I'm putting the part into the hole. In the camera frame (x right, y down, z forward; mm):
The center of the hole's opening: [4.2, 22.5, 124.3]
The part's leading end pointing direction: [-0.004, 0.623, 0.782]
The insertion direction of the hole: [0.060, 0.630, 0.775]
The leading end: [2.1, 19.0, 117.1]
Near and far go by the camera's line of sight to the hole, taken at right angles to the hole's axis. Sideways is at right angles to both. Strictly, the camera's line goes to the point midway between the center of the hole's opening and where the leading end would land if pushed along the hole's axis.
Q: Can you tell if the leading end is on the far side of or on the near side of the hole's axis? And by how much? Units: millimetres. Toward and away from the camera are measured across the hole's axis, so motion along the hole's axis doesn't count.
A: Near side, 1.7 mm
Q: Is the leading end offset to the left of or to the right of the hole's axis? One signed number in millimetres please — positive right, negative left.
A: -1.7
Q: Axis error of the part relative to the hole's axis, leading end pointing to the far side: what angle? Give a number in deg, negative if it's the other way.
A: 1
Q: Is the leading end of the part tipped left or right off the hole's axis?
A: Left
